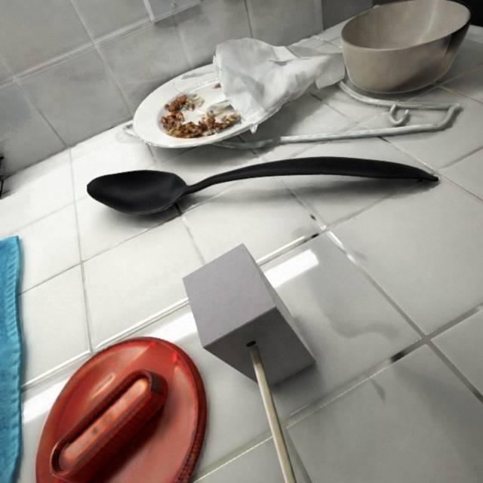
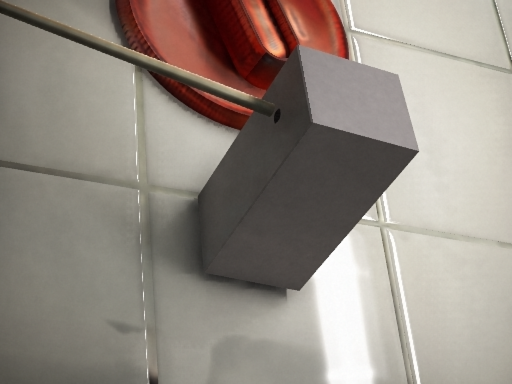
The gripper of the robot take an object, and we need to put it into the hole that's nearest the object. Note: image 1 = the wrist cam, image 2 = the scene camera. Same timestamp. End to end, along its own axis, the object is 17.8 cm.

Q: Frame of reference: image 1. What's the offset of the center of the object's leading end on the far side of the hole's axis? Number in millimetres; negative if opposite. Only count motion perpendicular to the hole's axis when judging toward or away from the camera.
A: -3
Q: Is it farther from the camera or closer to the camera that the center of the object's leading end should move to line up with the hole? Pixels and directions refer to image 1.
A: Farther
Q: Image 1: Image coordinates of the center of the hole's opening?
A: [251, 343]
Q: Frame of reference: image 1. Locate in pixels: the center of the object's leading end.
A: [253, 347]
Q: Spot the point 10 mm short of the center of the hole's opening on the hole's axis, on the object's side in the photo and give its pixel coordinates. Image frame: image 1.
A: [258, 362]
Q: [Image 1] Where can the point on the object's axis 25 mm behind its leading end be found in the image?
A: [268, 402]
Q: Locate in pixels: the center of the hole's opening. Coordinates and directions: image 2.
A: [277, 115]
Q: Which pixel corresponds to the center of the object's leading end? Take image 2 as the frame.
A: [271, 110]
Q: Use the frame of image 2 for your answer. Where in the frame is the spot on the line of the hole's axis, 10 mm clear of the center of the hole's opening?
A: [251, 109]
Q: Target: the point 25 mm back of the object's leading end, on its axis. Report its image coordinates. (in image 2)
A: [206, 85]
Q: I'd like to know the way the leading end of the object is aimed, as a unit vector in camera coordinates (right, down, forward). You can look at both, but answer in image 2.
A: [0.89, 0.31, 0.34]
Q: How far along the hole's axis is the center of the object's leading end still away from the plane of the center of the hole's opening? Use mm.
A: 4 mm
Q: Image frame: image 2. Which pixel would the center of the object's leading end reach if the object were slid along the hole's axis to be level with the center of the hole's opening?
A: [280, 112]
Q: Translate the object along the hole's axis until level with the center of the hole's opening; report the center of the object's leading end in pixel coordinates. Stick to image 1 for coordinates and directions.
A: [250, 341]
